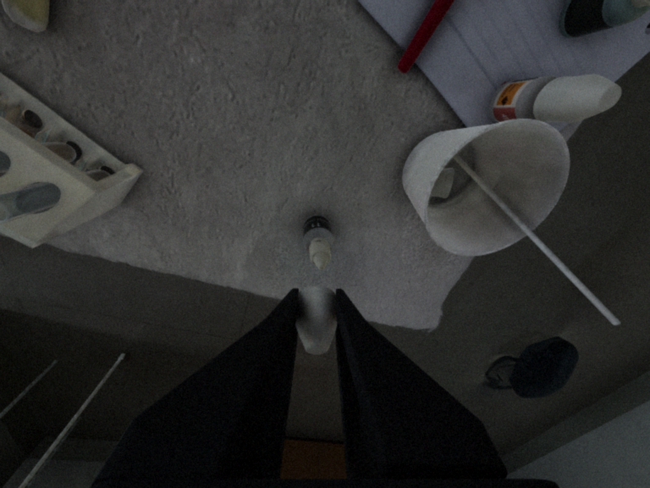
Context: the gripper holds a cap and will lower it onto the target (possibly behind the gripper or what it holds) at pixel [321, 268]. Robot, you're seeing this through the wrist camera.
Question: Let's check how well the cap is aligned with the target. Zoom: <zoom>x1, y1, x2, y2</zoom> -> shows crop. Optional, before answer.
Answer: <zoom>240, 240, 360, 360</zoom>
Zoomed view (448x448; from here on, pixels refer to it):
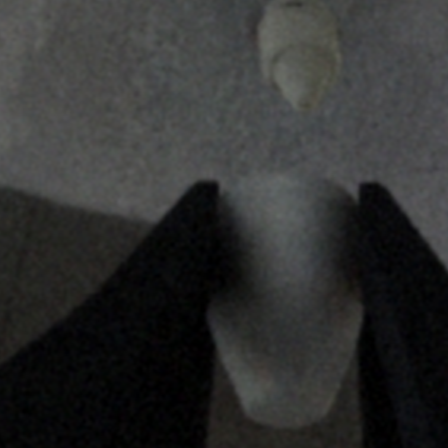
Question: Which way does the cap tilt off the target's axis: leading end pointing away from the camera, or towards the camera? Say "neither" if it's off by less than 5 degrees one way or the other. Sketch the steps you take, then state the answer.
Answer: If it were straight, the cap would be seen about 43° from end-on
It's seen about 56° from end-on
Its tail end leans 56 - 43 = 13° away from the camera, so its leading end points towards the camera
So: towards
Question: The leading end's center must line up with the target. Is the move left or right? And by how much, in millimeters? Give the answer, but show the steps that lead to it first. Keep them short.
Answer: Leading end at [284, 214], target at [305, 105]
Gap along the axis ≈ 24.8 mm
Pushed straight on, it lands at [281, 103]
Its miss has a component of 23.6 px left
Scale that way ≈ 6.42 px/mm
Offset = 23.6 / 6.42 = 3.7 mm
So: right, 3.7 mm
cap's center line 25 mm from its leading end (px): [287, 407]
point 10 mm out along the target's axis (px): [308, 145]
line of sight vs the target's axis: 36 degrees
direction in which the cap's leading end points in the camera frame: [-0.04, -0.68, 0.73]
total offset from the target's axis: 3.7 mm
